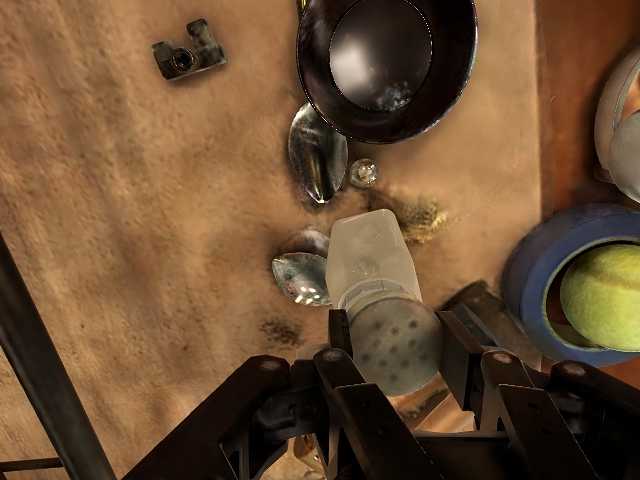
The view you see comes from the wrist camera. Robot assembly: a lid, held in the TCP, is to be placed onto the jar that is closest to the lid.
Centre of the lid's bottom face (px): (386, 335)
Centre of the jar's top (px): (379, 323)
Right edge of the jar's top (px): (420, 318)
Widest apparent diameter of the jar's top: 80 px
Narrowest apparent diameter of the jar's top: 68 px
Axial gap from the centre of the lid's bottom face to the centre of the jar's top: 7 mm
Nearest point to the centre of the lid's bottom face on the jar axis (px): (381, 332)
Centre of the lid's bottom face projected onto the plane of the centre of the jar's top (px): (384, 326)
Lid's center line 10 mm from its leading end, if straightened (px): (389, 349)

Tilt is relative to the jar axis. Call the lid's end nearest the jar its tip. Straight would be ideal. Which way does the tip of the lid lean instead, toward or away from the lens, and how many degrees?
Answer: Away from the lens, 15°

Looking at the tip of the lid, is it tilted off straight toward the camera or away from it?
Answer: Away

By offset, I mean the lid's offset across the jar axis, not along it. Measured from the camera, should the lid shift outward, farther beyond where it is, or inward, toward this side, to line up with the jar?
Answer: Inward

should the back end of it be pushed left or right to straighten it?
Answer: left

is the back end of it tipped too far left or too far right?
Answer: right

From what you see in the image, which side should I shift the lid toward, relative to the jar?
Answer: The left

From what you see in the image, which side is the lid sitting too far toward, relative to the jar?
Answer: The right
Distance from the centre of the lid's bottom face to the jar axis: 3 mm
